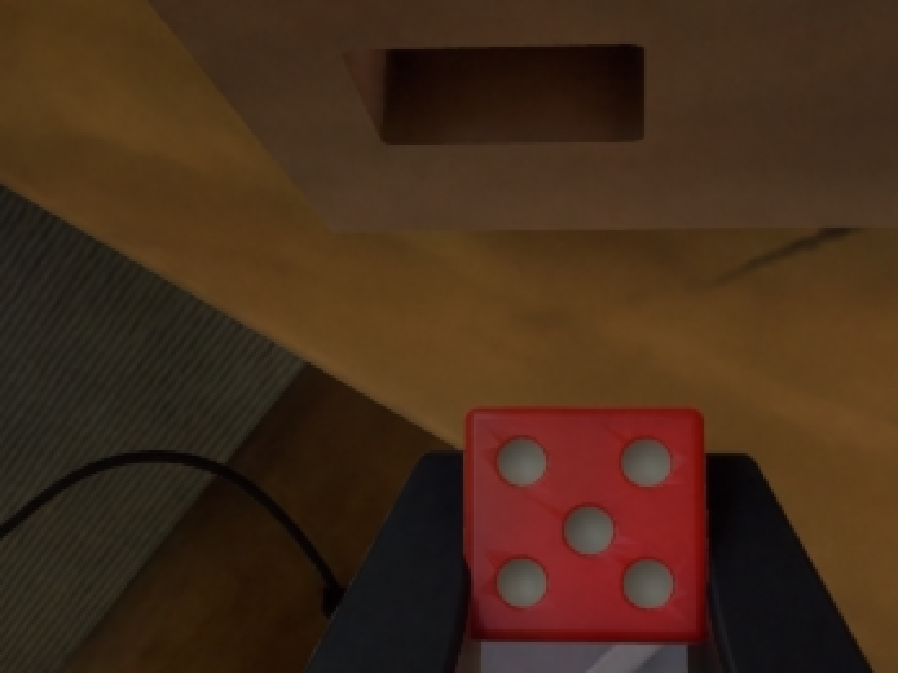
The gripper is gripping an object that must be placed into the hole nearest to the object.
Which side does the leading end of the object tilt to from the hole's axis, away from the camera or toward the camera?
Toward
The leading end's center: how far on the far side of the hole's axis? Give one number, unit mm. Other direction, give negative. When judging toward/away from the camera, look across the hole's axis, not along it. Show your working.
Leading end at (585, 420), hole at (502, 99)
Gap along the axis ≈ 19.5 mm
Pushed straight in, it lands at (588, 148)
Its miss has a component of 48.3 px away from the camera
Scale that way ≈ 4.97 px/mm
Offset = 48.3 / 4.97 = 9.7 mm
=> 9.7
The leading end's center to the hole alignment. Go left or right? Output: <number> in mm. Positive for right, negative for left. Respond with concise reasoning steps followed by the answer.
Leading end at (585, 420), hole at (502, 99)
Gap along the axis ≈ 19.5 mm
Pushed straight in, it lands at (588, 148)
Its miss has a component of 86.3 px right
Scale that way ≈ 14.67 px/mm
Offset = 86.3 / 14.67 = 5.9 mm
=> -5.9
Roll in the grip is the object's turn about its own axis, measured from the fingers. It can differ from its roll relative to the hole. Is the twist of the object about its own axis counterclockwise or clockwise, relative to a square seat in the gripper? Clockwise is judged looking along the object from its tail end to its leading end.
Counterclockwise
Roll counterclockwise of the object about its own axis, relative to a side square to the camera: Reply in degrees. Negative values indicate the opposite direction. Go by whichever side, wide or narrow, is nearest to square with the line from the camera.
3
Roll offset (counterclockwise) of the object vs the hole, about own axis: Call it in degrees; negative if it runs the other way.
-1
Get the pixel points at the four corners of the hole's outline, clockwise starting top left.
(330, 50), (643, 43), (651, 141), (384, 145)
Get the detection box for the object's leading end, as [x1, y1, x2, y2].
[457, 405, 703, 433]
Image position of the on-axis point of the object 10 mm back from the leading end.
(584, 569)
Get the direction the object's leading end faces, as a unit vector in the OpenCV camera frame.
[0.01, -0.98, 0.22]
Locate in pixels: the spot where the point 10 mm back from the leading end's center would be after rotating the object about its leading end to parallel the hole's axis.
(584, 569)
